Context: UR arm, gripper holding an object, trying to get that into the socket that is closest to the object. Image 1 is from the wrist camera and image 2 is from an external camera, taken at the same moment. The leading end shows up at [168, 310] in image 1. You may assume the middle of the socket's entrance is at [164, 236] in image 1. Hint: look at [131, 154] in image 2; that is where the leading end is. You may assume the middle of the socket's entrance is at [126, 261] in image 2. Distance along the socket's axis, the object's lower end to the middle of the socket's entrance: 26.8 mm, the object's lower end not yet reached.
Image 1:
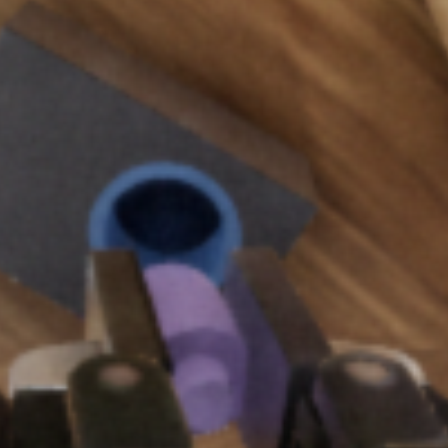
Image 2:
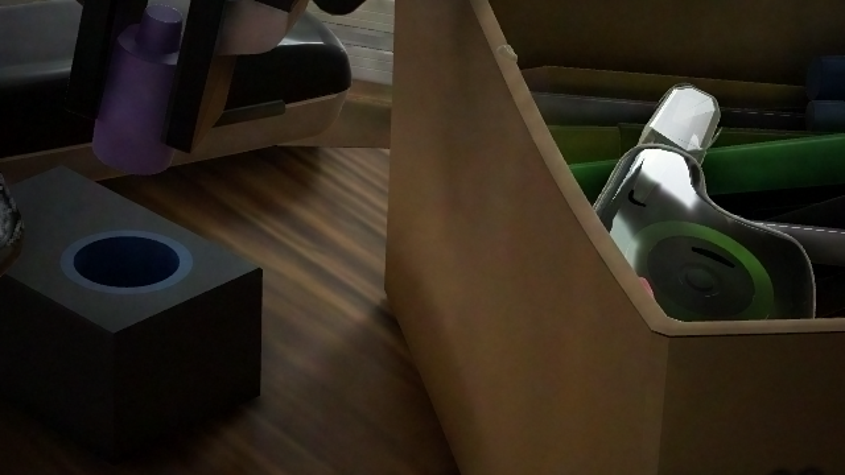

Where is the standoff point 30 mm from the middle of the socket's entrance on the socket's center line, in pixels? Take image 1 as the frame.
[154, 303]
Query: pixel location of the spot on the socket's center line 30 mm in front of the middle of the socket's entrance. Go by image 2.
[125, 133]
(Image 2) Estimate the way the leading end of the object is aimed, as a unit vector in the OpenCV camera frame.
[-0.24, 0.84, 0.49]
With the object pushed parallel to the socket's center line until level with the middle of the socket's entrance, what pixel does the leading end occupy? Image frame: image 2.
[131, 268]
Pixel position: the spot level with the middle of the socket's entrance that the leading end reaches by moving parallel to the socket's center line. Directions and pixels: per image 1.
[175, 250]
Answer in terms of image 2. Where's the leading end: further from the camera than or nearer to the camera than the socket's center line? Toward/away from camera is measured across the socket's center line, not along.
Nearer
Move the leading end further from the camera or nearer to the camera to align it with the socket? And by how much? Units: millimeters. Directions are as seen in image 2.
3.1 mm further
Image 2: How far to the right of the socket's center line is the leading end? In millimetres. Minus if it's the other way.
1.1
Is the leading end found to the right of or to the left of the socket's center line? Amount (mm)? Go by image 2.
1.1 mm right
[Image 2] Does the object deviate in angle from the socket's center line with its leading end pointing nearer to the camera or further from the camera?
Further
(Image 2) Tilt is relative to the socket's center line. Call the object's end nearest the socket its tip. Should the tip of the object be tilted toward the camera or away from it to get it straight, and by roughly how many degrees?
Toward the camera, 3°
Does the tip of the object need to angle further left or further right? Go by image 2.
Further right
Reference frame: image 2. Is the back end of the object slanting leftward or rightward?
It slants rightward.
